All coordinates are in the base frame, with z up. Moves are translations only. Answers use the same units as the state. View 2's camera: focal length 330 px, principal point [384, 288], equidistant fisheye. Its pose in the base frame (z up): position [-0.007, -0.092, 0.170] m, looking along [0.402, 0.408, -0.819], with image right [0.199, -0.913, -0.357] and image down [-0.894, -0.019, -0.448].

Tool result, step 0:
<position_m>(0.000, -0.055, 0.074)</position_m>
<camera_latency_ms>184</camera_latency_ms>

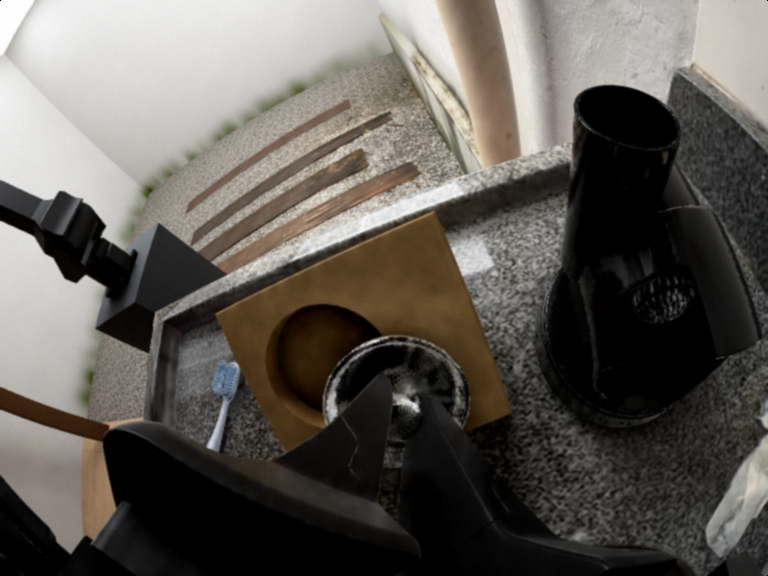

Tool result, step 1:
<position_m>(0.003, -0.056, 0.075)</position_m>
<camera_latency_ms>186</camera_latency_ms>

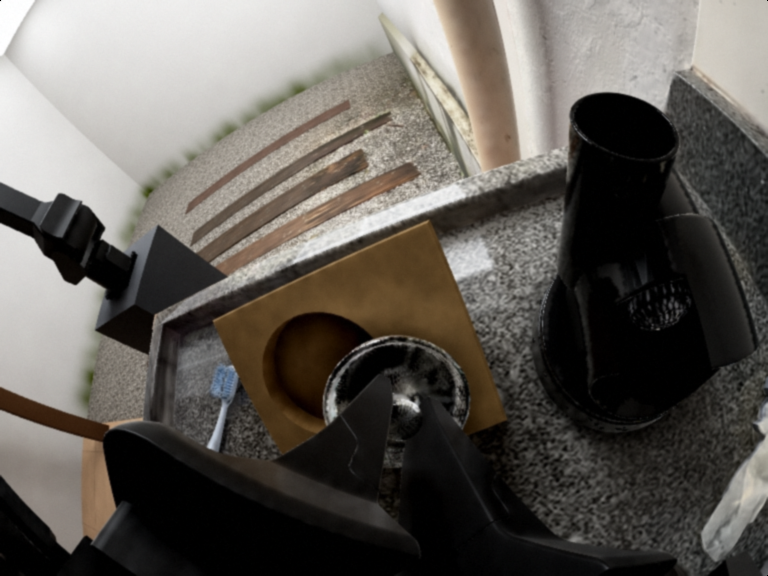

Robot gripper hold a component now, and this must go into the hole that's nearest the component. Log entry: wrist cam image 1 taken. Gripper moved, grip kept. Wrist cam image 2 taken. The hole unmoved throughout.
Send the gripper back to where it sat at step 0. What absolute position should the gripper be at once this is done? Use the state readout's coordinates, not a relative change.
(0.000, -0.055, 0.074)

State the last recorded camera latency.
186 ms
